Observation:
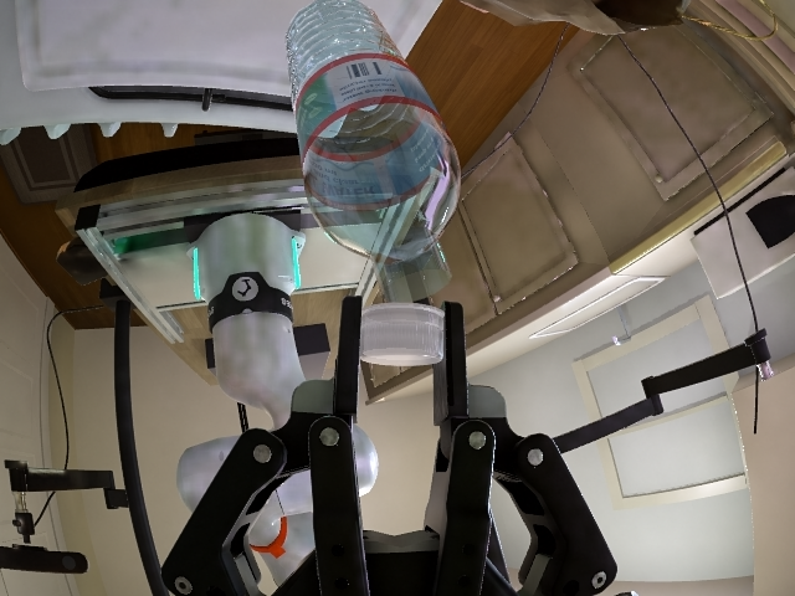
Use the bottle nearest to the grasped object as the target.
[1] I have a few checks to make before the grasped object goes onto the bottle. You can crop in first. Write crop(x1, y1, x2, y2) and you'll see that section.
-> crop(310, 200, 490, 380)
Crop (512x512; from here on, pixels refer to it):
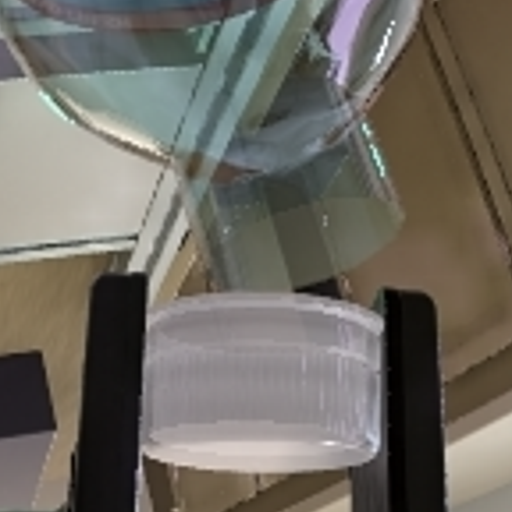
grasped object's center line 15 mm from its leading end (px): (258, 458)
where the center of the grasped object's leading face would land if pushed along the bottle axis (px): (242, 264)
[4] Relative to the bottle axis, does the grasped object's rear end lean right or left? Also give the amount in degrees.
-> left, 16.2 deg
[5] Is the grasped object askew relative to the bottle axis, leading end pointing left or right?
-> right
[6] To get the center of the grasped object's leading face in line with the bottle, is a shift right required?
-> yes
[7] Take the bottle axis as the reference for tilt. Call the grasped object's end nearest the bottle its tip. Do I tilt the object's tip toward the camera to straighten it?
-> No.
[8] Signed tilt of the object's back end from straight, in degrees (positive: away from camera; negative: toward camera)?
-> +1.8°
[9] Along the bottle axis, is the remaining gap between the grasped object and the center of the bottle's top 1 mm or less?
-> no
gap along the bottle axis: 8.2 mm
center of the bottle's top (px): (305, 249)
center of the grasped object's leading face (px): (261, 328)
